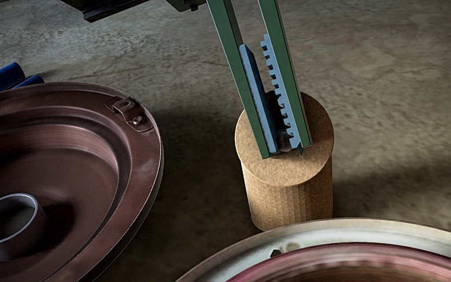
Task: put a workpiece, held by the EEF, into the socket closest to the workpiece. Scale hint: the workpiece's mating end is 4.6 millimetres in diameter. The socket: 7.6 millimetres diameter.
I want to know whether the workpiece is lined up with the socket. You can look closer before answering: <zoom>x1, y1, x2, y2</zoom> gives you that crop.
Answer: <zoom>240, 100, 340, 200</zoom>
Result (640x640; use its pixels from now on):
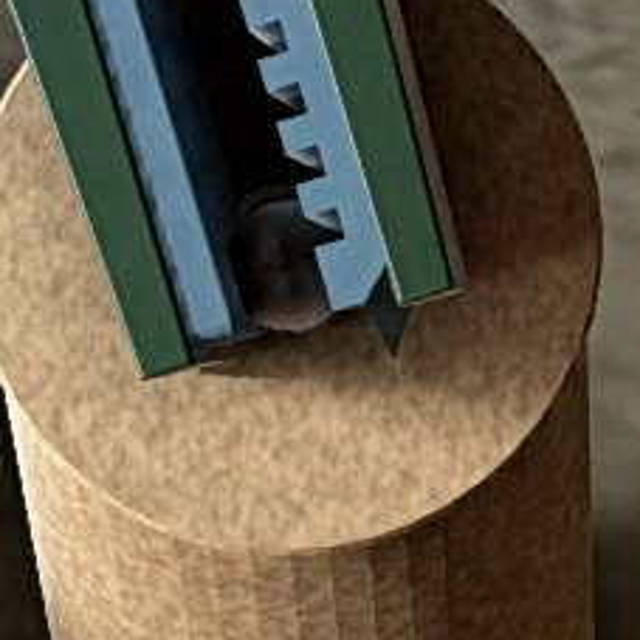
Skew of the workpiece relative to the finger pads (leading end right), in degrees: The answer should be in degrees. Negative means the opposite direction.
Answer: -4
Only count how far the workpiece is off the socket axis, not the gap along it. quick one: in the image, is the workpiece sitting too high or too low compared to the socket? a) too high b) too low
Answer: b
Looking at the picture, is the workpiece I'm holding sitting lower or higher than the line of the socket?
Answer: lower
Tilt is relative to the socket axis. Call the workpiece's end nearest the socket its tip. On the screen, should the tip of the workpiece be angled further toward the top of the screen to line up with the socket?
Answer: Yes
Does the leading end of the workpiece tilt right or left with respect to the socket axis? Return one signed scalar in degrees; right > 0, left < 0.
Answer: 3
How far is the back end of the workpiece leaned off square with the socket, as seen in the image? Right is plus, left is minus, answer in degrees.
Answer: -3°
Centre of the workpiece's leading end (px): x=300, y=299
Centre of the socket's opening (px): x=280, y=238
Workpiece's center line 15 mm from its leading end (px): x=287, y=262
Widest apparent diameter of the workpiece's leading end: 69 px
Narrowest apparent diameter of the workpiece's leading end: 66 px
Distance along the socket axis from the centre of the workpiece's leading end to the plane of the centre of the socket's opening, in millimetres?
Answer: Unclear when looking along the axis: roughly 0 to 15 mm. A side view would help.
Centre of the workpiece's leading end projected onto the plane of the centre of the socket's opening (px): x=300, y=303
